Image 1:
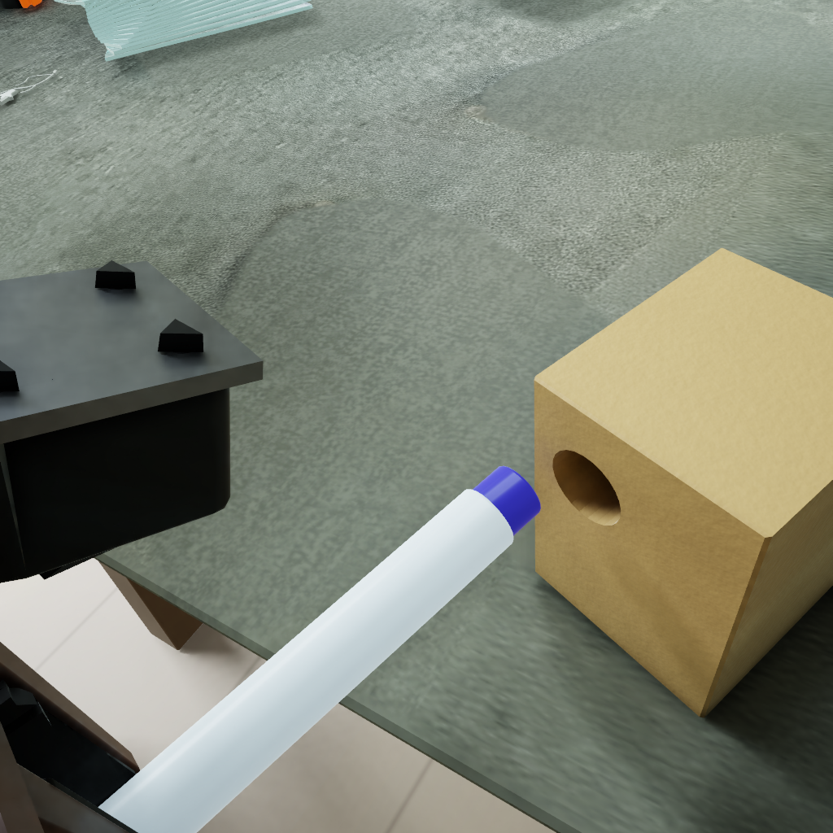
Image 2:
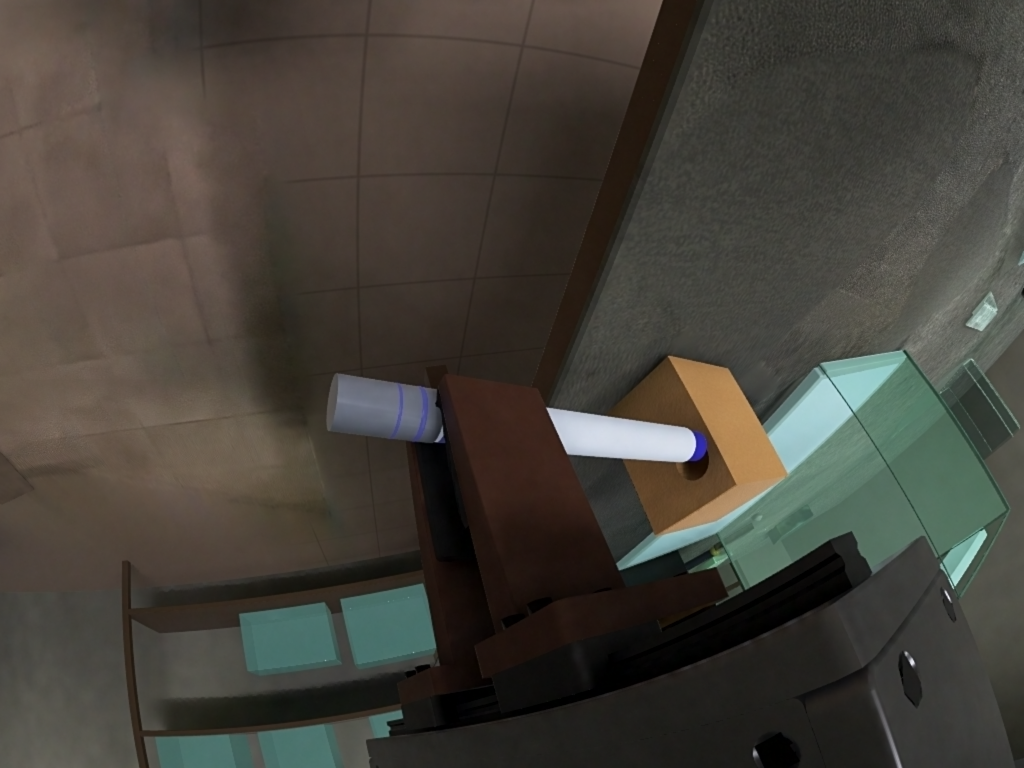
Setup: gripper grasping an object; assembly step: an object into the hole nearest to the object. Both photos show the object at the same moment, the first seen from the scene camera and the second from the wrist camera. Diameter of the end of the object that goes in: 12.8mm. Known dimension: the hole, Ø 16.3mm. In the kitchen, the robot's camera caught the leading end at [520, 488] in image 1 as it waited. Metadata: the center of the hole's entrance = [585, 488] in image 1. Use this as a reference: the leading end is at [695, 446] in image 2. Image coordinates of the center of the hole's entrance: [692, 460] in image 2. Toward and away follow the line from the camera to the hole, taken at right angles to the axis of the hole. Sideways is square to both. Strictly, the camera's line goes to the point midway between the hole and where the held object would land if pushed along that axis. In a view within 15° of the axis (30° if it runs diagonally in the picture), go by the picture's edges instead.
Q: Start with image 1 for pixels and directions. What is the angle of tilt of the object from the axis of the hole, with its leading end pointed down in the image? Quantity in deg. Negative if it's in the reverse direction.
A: -4

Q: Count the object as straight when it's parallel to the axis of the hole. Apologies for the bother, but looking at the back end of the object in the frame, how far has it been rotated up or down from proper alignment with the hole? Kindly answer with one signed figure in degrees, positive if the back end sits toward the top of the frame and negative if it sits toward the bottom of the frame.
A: -4°

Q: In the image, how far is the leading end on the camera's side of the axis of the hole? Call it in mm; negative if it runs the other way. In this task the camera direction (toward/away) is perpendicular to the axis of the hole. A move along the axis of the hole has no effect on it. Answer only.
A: -5.2

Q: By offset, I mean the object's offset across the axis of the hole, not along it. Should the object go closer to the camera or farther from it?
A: Closer

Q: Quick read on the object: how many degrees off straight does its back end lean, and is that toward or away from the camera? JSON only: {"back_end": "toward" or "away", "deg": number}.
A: {"back_end": "away", "deg": 5}

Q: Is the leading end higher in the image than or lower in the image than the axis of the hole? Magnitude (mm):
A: higher, 7.1 mm

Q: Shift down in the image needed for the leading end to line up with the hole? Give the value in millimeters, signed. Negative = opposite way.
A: 7.1

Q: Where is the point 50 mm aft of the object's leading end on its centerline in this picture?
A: [307, 676]

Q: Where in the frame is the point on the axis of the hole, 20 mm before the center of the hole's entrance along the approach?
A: [504, 552]

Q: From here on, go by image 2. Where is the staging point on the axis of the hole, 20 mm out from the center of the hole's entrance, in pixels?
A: [662, 462]

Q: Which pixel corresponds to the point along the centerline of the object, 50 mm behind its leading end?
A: [597, 435]

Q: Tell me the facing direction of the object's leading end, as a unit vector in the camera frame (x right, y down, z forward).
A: [0.86, 0.15, 0.50]

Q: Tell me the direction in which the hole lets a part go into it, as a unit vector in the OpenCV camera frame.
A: [0.82, 0.08, 0.57]

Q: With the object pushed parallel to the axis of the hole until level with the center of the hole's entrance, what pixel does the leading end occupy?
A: [706, 445]

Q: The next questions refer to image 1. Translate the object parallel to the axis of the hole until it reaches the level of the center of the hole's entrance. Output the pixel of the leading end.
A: [550, 465]

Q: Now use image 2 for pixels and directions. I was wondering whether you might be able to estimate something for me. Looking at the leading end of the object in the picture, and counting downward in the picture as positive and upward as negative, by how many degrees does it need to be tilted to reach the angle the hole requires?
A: -5°

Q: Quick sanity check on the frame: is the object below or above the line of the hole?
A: Above
